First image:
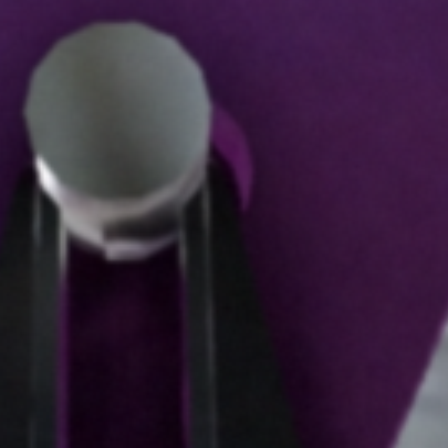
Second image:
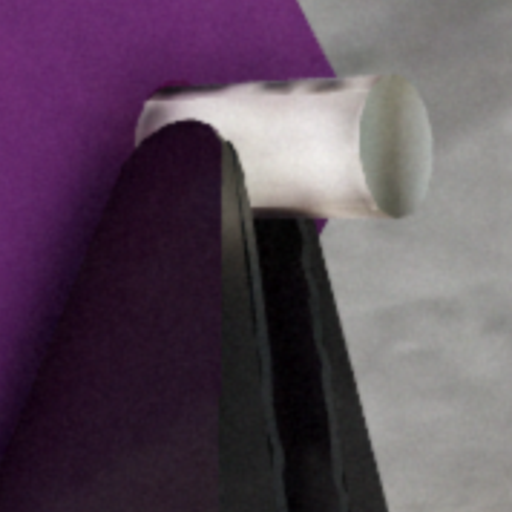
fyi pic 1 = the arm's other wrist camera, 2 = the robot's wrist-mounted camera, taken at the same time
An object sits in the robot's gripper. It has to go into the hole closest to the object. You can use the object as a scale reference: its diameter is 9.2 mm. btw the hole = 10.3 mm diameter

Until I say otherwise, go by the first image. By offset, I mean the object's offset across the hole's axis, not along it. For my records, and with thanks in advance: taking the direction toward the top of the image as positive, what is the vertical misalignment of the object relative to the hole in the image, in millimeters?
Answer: -0.9 mm

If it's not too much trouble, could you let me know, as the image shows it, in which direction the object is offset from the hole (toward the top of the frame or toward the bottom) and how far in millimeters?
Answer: Toward the bottom of the frame, 0.9 mm

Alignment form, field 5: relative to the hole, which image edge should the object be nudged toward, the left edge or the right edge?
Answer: Right edge

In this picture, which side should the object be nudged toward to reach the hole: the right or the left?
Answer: It should be nudged toward the right.

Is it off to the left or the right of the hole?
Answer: left
